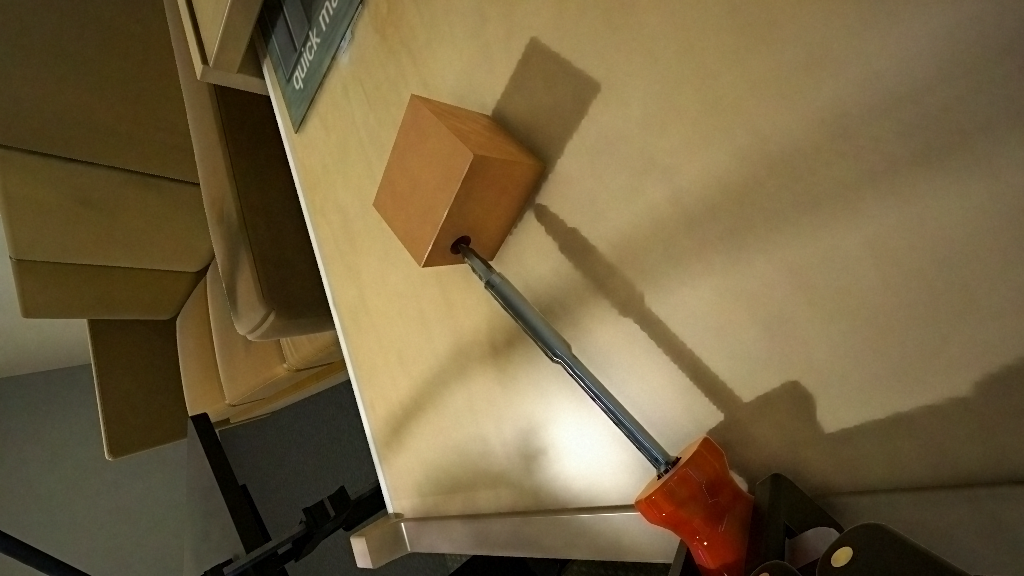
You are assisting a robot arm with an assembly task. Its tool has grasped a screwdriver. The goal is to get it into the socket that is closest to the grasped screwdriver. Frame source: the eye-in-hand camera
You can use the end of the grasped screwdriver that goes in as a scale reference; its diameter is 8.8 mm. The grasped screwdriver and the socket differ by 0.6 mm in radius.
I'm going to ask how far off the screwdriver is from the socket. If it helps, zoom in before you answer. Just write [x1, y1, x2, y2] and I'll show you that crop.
[420, 220, 520, 320]
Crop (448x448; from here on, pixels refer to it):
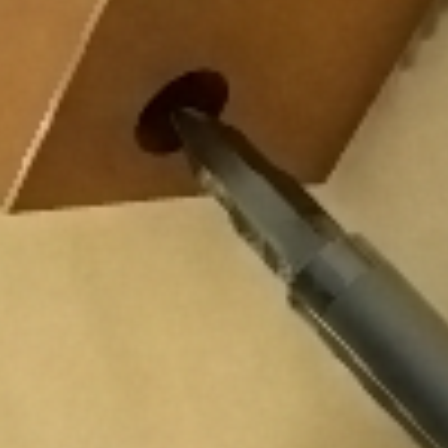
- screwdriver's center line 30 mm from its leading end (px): (388, 335)
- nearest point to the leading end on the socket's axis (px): (184, 115)
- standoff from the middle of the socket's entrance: 0 mm
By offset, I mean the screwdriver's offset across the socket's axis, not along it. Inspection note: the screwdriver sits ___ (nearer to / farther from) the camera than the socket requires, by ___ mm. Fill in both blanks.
Nearer to, 2 mm
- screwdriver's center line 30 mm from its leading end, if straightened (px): (376, 343)
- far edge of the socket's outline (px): (202, 136)
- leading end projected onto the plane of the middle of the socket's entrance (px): (173, 106)
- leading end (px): (175, 109)
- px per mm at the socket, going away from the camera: 6.3
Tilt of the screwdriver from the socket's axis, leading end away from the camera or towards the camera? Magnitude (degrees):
towards, 1°
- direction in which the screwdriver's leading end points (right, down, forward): [-0.63, -0.66, 0.40]
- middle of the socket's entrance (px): (182, 112)
